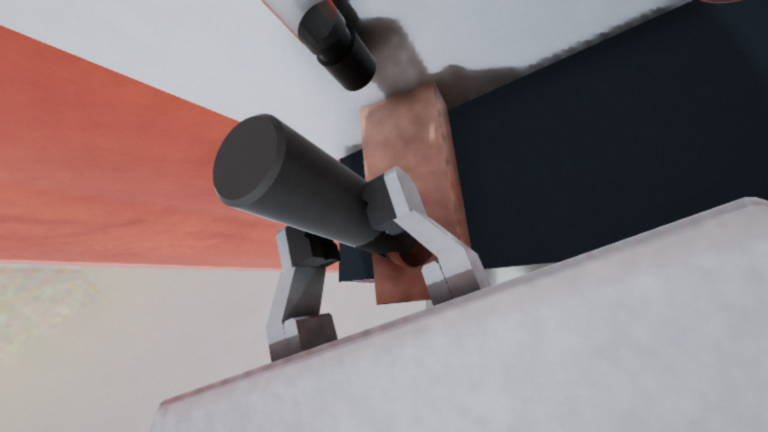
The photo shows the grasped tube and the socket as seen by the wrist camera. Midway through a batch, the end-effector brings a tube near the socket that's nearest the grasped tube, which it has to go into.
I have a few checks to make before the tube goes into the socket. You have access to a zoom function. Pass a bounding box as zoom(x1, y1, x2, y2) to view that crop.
zoom(240, 70, 510, 340)
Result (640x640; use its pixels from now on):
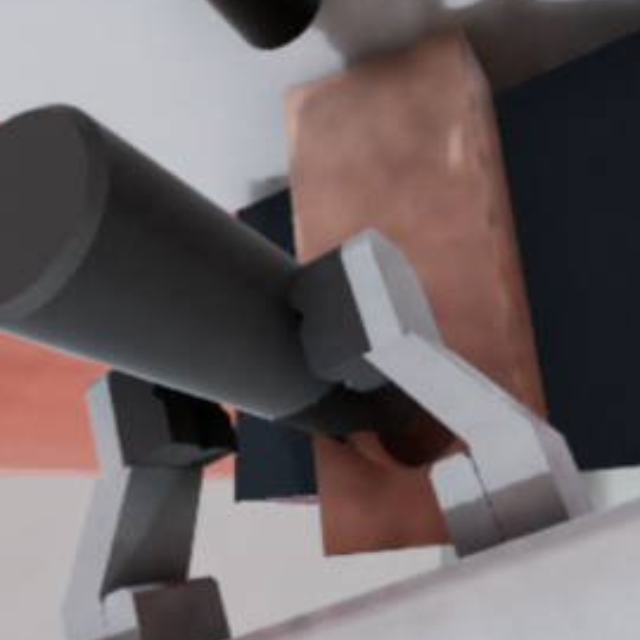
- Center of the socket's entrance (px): (402, 399)
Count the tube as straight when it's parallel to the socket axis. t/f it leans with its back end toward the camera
false
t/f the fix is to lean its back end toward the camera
true
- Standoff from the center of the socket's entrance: 1.2 mm
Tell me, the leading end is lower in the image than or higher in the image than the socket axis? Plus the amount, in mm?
Higher, 0.2 mm
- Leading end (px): (366, 385)
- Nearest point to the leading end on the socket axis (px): (400, 398)
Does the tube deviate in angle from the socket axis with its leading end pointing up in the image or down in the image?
Down
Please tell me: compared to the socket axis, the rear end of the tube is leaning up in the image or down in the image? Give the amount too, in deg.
Up, 3°
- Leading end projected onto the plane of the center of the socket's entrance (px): (368, 385)
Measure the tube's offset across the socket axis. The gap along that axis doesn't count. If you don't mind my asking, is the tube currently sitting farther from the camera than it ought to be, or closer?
farther
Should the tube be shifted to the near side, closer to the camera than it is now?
Yes
